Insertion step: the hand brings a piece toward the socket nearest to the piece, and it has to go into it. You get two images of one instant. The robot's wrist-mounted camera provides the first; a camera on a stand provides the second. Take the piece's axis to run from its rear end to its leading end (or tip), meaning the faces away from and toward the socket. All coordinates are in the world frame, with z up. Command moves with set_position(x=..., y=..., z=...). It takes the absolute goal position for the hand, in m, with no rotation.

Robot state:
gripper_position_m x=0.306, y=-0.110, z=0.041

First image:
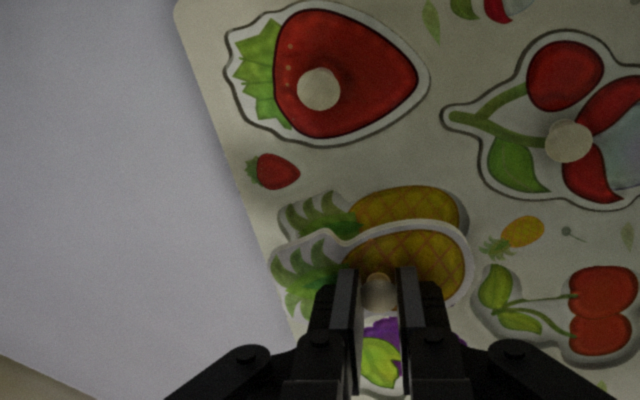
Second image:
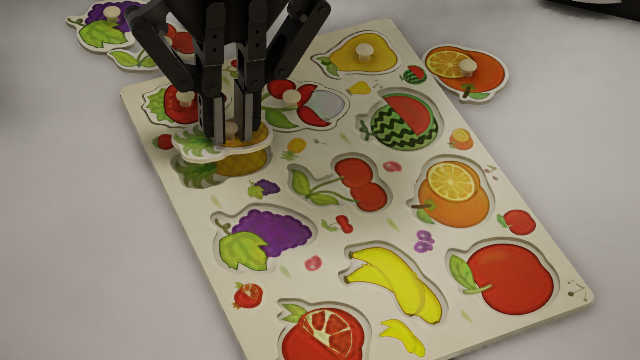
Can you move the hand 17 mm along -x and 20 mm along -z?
set_position(x=0.289, y=-0.110, z=0.021)

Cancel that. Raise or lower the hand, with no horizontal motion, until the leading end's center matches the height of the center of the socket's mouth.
set_position(x=0.306, y=-0.110, z=0.021)
